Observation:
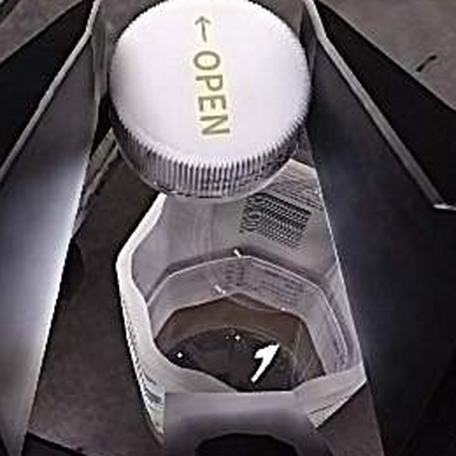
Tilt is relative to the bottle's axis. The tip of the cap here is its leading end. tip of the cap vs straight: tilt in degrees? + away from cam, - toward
+4°
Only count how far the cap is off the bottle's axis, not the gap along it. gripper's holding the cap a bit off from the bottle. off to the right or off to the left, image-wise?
to the left
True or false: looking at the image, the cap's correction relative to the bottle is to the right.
True
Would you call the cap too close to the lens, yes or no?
No
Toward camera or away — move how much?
5.6 mm toward the camera.
